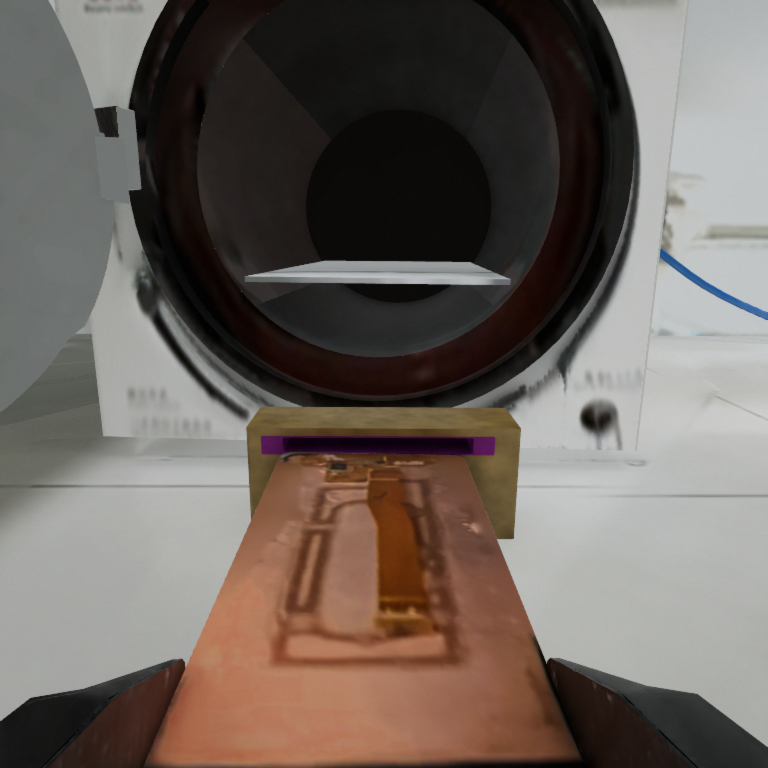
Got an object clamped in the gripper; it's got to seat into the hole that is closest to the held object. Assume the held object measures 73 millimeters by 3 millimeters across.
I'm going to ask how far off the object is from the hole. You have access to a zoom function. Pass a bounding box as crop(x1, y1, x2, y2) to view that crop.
crop(130, 298, 600, 768)
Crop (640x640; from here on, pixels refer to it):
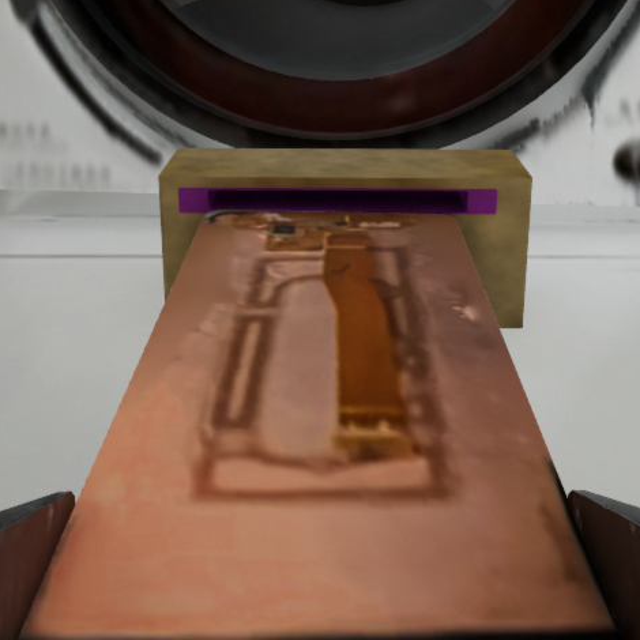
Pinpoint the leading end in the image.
(330, 216)
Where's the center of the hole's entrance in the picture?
(337, 201)
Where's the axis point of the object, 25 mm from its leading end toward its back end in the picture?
(329, 250)
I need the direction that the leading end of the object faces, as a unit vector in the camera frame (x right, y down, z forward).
[-0.01, -0.24, 0.97]
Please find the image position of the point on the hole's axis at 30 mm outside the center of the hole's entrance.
(337, 240)
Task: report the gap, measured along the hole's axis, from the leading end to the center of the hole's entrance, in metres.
0.0009
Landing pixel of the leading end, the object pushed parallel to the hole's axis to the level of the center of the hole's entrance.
(330, 214)
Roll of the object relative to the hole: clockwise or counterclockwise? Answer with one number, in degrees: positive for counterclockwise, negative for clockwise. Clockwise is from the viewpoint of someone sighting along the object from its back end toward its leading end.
-1
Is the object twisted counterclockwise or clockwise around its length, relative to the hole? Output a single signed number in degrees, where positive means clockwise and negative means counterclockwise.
+1
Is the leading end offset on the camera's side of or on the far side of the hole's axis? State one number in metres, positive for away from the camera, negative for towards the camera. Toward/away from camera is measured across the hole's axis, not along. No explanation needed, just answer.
+0.0044
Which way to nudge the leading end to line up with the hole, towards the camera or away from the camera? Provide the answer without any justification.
Towards
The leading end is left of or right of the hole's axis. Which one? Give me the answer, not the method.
Left
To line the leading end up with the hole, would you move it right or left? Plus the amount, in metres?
0.0022 m right
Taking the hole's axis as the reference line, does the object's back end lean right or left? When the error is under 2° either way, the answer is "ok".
ok
